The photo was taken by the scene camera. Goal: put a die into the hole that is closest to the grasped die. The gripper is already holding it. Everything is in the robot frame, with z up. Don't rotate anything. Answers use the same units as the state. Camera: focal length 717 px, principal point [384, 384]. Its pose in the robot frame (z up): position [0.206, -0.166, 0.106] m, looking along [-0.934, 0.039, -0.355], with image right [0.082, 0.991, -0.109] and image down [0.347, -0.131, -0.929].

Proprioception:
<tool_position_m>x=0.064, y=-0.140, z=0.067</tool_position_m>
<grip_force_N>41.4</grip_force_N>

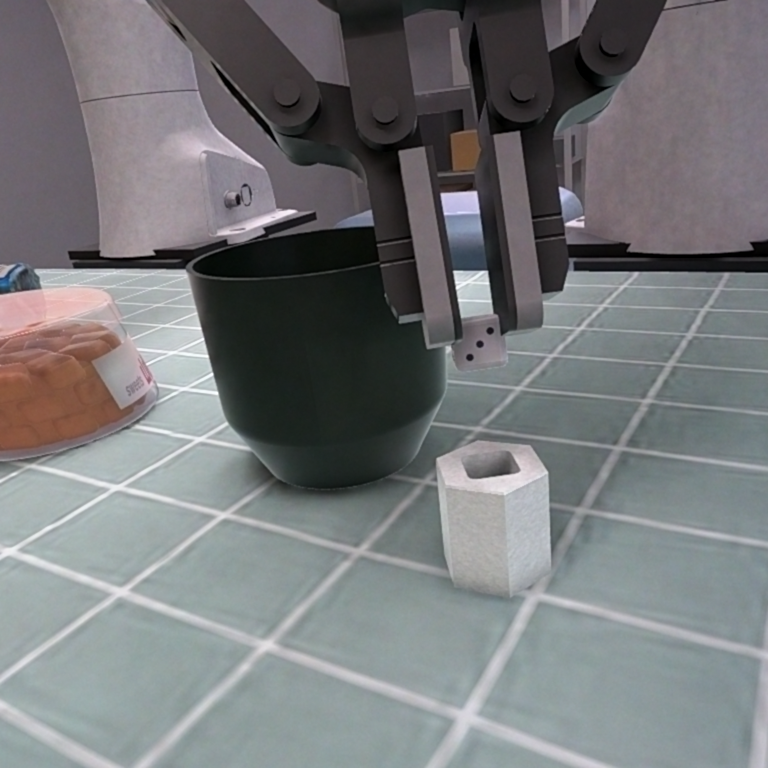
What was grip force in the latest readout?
41.4 N

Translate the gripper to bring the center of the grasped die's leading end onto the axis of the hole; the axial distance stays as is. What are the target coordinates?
x=0.066, y=-0.140, z=0.067

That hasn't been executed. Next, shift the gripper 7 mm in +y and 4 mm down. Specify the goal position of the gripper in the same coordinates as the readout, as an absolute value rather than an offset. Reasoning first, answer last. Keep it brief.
Now at x=0.064, y=-0.140, z=0.067
Move by x=0.000, y=0.007, z=-0.004
x: 0.064 + 0.000 = 0.064
y: -0.140 + 0.007 = -0.133
z: 0.067 - 0.004 = 0.063
Final answer: x=0.064, y=-0.133, z=0.063
